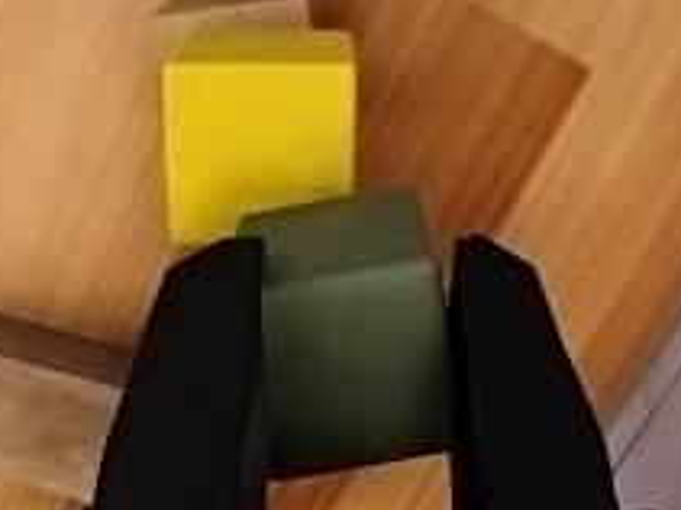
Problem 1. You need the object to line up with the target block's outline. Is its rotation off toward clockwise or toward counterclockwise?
It's off toward counterclockwise.
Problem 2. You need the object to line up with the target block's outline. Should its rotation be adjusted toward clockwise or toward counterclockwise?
It should be adjusted toward clockwise.
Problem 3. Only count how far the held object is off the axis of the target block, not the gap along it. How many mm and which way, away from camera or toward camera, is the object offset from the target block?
17.3 mm away from the camera.
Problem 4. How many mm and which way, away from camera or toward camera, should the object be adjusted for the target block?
17.3 mm toward the camera.
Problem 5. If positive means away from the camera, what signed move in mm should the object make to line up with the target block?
-17.3 mm
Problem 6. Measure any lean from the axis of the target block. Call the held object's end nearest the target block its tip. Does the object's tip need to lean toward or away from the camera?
It needs to lean away from the camera.
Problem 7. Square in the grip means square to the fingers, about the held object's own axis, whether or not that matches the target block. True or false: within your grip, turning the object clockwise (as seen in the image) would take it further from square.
False
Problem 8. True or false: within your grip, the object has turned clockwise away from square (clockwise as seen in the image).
False
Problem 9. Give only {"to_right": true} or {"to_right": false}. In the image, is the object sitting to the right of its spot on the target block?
{"to_right": true}
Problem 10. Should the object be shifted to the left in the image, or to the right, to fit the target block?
It should be shifted to the left.
